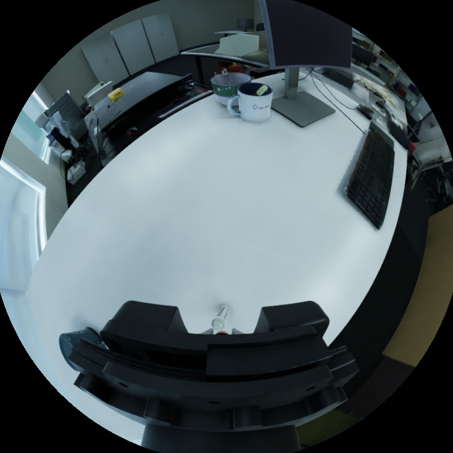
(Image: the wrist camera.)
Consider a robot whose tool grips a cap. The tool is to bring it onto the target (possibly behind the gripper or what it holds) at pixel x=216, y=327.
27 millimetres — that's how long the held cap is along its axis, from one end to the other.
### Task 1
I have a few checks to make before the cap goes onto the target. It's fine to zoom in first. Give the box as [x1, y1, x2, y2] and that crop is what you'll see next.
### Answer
[170, 290, 270, 390]
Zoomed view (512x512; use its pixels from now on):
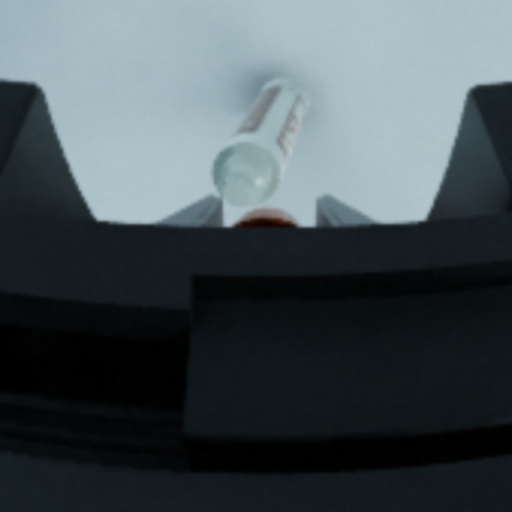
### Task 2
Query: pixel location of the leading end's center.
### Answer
(269, 241)
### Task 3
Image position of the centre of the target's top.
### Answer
(236, 193)
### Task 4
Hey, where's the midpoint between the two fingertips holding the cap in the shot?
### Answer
(265, 213)
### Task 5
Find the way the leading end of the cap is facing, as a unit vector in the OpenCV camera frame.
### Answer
[0.04, 0.43, 0.90]
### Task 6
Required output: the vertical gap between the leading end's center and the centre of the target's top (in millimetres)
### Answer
29 mm
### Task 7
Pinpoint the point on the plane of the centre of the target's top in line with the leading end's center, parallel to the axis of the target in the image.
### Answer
(280, 197)
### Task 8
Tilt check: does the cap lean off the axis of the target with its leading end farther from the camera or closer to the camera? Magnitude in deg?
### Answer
Unclear from this view: somewhere between 3° farther and 36° farther. I'd look again from closer, or from another side.
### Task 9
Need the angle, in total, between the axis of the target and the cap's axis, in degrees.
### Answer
8°
